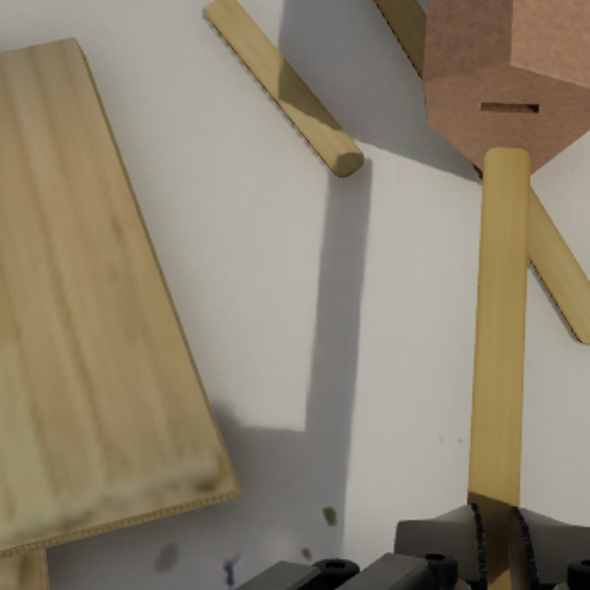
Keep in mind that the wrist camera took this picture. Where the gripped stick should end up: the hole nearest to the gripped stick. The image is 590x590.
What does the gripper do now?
Shift the gripped stick 5.3 mm away from the camera. Then guide it straight in.

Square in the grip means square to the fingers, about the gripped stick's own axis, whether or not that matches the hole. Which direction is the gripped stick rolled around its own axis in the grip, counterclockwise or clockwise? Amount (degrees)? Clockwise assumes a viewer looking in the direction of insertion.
counterclockwise, 1 deg

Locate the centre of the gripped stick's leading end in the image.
[507, 149]

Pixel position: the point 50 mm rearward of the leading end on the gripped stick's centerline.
[497, 396]

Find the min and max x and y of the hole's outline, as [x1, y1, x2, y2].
[480, 102, 539, 113]

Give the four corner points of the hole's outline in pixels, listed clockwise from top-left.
[480, 102], [539, 104], [538, 113], [480, 111]

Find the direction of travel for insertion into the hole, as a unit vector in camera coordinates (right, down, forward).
[0.06, -0.93, 0.37]

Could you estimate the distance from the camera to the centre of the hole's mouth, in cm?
26.9 cm

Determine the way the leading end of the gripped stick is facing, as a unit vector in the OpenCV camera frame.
[0.06, -0.93, 0.37]

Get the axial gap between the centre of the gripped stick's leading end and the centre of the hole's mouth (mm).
11.5 mm

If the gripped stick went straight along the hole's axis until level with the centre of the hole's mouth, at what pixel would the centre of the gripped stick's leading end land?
[509, 97]
